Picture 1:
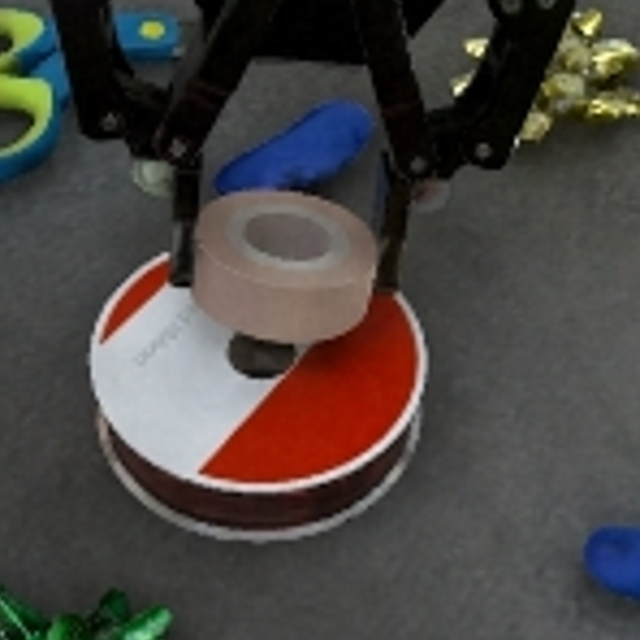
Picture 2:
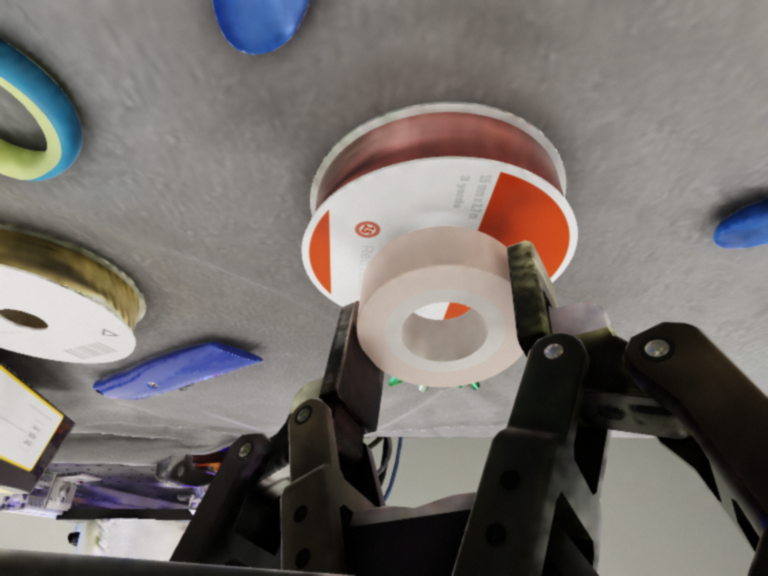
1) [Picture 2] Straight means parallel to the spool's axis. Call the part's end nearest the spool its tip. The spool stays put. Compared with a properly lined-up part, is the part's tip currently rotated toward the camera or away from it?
The tip is rotated 17° away from the camera.

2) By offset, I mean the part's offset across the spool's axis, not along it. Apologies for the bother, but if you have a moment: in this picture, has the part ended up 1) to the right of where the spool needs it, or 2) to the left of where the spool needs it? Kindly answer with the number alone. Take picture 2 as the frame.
1

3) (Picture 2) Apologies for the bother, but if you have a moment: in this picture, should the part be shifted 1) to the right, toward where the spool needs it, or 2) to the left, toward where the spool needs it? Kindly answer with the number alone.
2

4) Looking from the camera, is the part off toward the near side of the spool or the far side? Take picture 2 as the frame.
Near side

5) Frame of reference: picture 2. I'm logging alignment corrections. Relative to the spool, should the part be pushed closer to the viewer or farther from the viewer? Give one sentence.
It should be pushed farther from the viewer.

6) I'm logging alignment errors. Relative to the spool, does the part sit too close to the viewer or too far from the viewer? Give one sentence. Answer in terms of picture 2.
It sits too close to the viewer.
